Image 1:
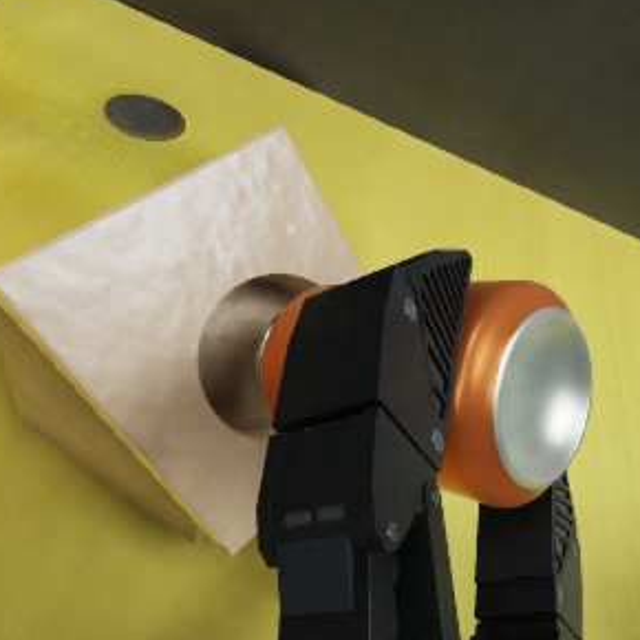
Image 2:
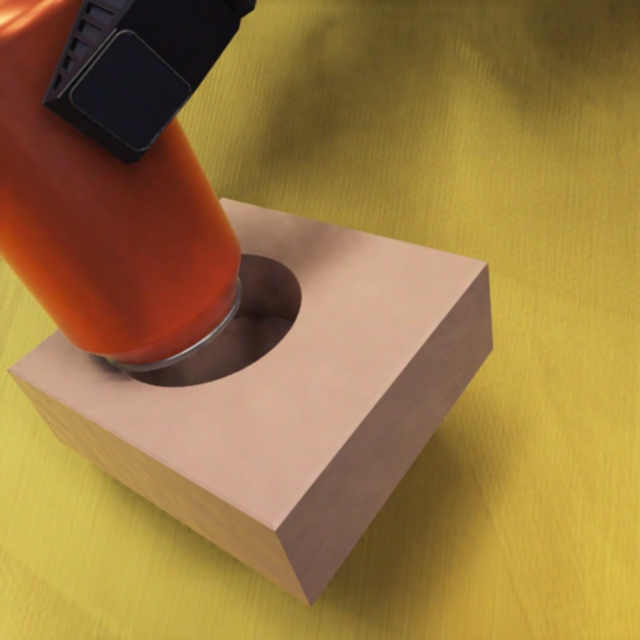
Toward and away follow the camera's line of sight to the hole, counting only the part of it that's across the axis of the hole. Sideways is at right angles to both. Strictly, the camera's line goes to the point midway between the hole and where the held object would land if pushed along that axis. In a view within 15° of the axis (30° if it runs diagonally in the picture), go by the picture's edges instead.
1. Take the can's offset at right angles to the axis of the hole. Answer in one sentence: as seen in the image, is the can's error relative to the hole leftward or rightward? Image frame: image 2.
Its error is leftward.

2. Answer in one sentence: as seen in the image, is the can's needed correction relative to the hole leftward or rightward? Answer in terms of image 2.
Its needed correction is rightward.

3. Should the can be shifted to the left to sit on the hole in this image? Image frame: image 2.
No

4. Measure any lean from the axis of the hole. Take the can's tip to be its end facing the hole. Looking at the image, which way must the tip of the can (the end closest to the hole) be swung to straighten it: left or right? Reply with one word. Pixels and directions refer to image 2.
left

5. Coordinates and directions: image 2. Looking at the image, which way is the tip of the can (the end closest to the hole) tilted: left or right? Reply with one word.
right
